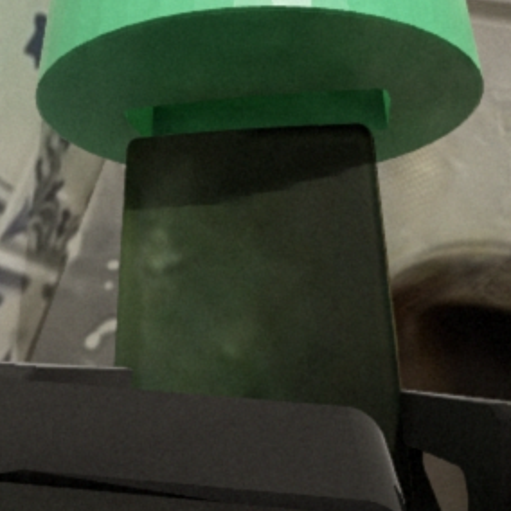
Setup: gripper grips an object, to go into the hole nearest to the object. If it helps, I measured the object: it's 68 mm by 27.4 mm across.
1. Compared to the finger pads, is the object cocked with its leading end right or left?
Left
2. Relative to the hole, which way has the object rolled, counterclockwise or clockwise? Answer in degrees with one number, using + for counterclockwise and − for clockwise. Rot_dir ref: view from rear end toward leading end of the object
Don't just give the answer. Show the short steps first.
Across its leading end, its midline runs from (138, 144) to (367, 129)
Matched to the hole, that would run from (139, 145) to (367, 129)
So it's rolled about 1° clockwise
Final answer: -1
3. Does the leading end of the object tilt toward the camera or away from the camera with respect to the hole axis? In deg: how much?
Toward, 4°
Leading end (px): (250, 137)
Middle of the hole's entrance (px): (258, 118)
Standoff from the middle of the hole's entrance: 4.8 mm
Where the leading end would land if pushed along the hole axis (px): (250, 121)
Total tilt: 4°
